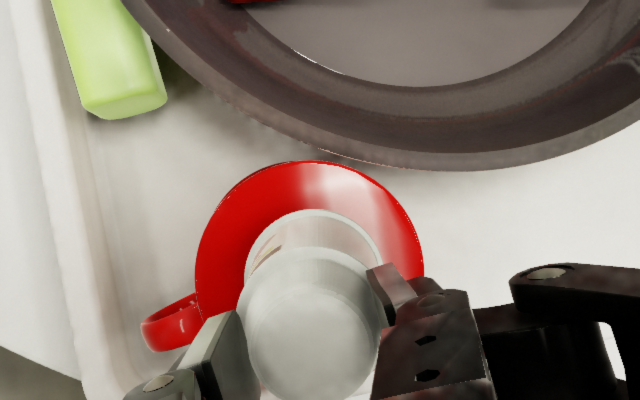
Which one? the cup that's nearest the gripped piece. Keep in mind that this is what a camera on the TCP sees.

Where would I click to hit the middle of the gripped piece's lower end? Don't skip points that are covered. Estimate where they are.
(314, 278)
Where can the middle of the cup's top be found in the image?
(311, 275)
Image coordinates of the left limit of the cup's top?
(193, 277)
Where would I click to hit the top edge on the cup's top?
(311, 159)
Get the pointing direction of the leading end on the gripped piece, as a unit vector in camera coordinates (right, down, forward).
[0.00, -0.09, 1.00]
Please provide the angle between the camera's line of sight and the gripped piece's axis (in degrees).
13
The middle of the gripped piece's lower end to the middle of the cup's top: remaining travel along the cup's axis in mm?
Can't tell exactly from nearly end-on: probably 6 to 28 mm. A side view would settle it.
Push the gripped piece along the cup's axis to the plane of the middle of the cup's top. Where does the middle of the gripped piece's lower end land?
(312, 275)
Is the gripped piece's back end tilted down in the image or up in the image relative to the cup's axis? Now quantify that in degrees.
6 deg down
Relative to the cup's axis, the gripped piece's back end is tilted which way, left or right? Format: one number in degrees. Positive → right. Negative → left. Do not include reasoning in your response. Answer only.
-6
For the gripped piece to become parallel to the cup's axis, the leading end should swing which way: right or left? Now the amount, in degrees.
6 deg left
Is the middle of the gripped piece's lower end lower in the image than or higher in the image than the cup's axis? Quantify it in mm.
0.3 mm higher
